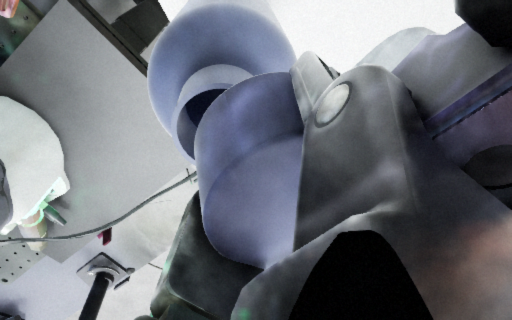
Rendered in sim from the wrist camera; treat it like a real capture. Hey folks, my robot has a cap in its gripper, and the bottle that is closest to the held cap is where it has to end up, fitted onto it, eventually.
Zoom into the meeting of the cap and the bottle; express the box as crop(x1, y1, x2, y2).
crop(130, 0, 440, 310)
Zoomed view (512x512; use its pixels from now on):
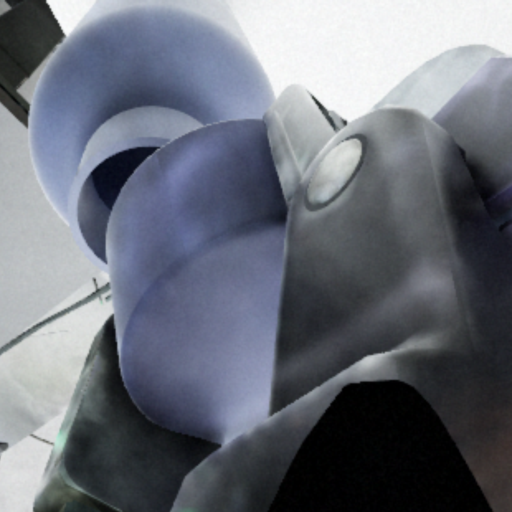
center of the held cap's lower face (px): [232, 235]
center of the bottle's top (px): [151, 216]
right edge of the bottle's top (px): [235, 213]
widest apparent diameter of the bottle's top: 167 px
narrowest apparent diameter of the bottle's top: 147 px
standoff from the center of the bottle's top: 28.5 mm
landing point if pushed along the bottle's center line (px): [220, 169]
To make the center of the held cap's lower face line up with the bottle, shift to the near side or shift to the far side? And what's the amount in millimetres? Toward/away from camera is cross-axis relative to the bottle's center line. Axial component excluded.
far side, 10.6 mm
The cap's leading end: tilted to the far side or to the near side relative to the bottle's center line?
near side
